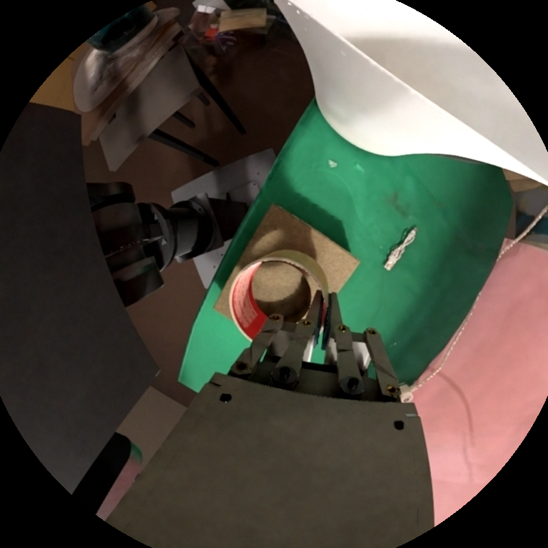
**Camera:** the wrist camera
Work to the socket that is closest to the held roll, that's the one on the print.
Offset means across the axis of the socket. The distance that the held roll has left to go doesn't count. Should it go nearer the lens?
No
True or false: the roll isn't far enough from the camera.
True
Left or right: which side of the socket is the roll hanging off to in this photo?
right
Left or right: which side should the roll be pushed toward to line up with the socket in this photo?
left
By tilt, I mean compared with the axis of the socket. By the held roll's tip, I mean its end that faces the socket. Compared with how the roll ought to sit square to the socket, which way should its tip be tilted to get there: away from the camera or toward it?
Toward it
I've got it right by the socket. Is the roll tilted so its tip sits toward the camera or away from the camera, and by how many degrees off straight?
Tip away from the camera, 2.3°
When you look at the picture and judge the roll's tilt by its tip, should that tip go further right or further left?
The tip should go further left.
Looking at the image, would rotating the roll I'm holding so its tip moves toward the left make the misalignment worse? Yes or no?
No
